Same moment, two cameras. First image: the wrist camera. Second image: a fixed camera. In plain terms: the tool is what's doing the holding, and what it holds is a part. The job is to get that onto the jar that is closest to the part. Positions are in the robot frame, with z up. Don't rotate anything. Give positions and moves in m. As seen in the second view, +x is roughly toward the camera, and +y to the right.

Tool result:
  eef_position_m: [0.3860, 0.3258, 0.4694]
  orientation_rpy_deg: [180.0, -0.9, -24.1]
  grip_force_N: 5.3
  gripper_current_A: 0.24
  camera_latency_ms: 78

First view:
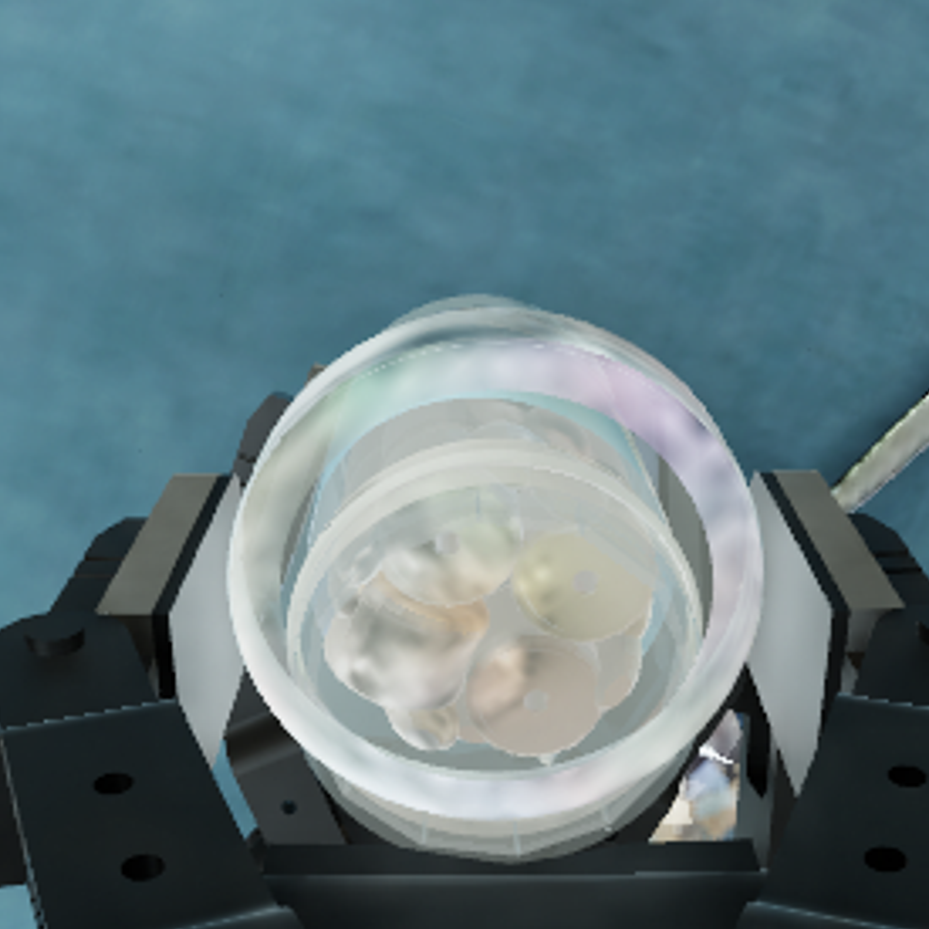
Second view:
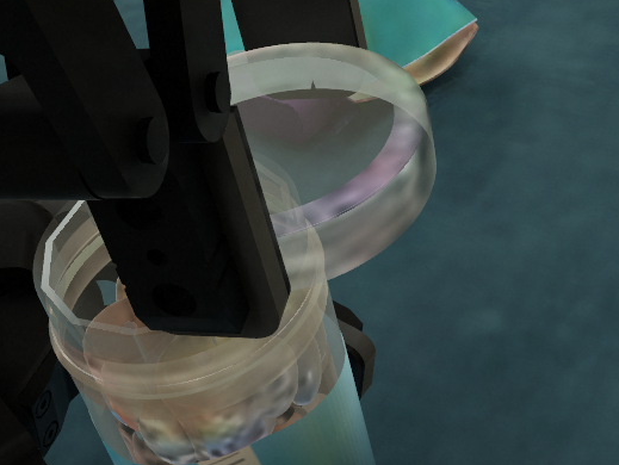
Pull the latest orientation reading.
[180.0, -0.9, -24.1]
